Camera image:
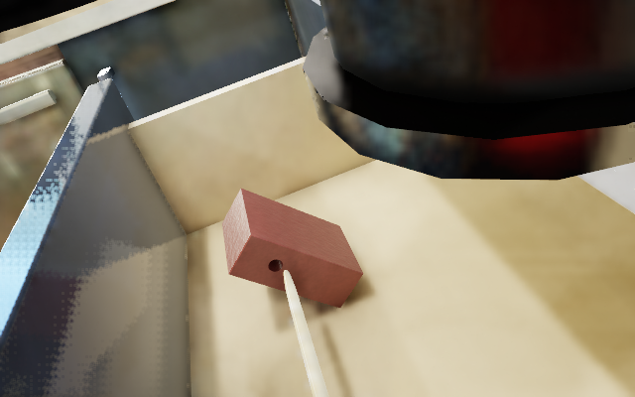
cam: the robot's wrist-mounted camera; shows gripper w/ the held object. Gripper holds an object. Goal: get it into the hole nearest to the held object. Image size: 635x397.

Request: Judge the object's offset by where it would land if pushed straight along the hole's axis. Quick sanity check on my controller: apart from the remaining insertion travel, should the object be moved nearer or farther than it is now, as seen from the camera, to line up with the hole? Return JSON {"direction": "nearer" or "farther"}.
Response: {"direction": "nearer"}
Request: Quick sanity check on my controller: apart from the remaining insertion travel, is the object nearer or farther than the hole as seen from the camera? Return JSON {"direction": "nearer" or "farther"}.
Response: {"direction": "farther"}
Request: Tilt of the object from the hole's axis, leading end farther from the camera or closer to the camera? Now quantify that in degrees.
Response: 0.1° farther
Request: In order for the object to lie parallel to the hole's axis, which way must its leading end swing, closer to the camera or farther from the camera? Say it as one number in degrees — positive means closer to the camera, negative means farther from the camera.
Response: 0.1
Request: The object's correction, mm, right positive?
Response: -4.4 mm
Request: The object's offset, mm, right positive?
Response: 4.4 mm
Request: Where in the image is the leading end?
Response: [285, 271]
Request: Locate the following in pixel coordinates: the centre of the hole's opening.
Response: [275, 265]
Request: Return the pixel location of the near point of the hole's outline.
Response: [273, 259]
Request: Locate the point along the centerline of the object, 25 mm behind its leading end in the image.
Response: [294, 301]
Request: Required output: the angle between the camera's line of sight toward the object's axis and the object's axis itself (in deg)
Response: 38.0
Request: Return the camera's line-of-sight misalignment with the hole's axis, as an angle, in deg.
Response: 37.2
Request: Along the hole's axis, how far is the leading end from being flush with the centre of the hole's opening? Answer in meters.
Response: 0.0045 m
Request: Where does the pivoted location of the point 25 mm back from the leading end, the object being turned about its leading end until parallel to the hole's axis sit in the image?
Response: [294, 301]
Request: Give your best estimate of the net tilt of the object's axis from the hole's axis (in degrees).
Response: 0.3
